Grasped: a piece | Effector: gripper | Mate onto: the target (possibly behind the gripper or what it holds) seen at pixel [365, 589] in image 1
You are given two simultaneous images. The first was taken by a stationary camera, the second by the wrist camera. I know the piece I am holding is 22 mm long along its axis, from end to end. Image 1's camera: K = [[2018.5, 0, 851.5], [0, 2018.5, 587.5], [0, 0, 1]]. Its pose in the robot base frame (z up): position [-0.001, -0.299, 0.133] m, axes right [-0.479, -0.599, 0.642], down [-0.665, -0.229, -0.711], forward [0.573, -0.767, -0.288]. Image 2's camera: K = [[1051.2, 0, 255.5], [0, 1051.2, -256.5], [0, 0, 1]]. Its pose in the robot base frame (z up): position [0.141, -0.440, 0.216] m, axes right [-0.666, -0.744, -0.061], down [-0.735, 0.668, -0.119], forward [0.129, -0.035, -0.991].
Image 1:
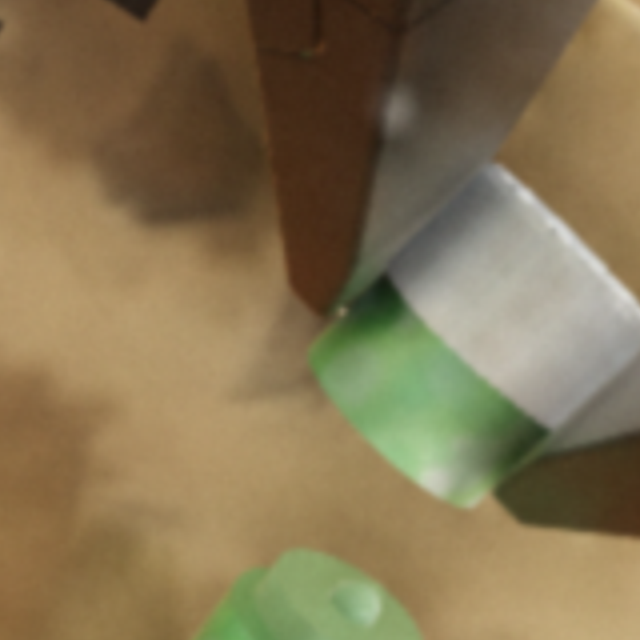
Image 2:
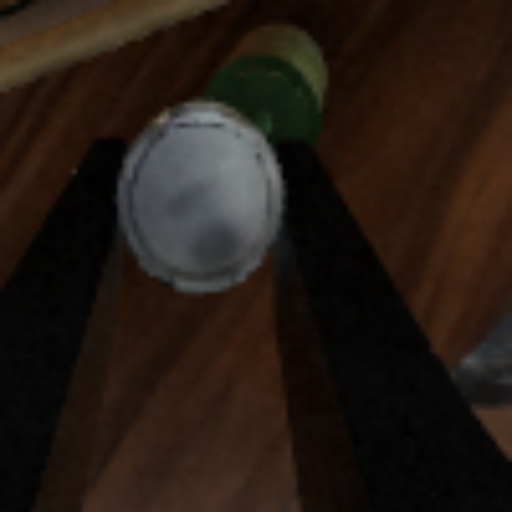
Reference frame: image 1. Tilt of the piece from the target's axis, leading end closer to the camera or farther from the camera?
Closer
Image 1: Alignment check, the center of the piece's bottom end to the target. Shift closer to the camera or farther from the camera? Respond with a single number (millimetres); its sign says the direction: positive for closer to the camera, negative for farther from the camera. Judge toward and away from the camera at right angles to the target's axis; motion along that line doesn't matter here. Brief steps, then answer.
Image 1: leading end at (393, 426), target at (365, 589)
Image 2: leading end at (201, 175), target at (256, 126)
Let g be the gap along the axis, d the offset away from image 1's camera, and s the offset to the right in image 1
s ≈ -6.6 mm
In image 1 it looks 11.9 mm out along the axis: 0.9 g + 0.43 d + 0.01 s = 11.9
In image 2 it looks 7.7 mm out along the axis: 0.24 g - 0.94 d - 0.26 s = 7.7
Solving: g = 14.6 mm, d = -2.6 mm
Answer: -2.6
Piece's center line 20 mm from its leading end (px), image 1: (565, 258)
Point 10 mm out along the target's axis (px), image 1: (432, 505)
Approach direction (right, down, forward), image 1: [-0.64, 0.71, 0.29]
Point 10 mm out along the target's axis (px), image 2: (252, 144)
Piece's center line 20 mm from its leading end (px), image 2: (203, 201)
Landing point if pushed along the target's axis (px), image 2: (212, 146)
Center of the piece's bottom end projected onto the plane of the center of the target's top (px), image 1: (293, 553)
